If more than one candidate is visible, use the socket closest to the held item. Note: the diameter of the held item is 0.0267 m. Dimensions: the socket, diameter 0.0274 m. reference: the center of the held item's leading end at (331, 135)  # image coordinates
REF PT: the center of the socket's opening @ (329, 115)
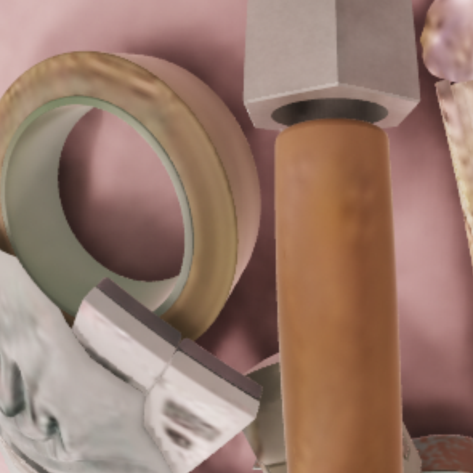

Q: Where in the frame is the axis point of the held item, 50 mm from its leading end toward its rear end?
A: (339, 352)
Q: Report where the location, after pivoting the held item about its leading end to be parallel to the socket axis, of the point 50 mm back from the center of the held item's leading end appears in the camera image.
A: (339, 347)
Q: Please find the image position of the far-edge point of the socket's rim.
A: (330, 129)
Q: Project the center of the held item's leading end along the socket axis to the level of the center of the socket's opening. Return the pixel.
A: (331, 117)
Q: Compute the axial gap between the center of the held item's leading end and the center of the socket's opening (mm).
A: 4.4 mm
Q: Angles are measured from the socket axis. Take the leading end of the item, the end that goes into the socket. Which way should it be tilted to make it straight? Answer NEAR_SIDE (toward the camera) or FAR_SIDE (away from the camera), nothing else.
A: NEAR_SIDE
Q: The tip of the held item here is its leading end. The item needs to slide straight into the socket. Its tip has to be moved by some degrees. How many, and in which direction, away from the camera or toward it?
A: 6 degrees, toward the camera.
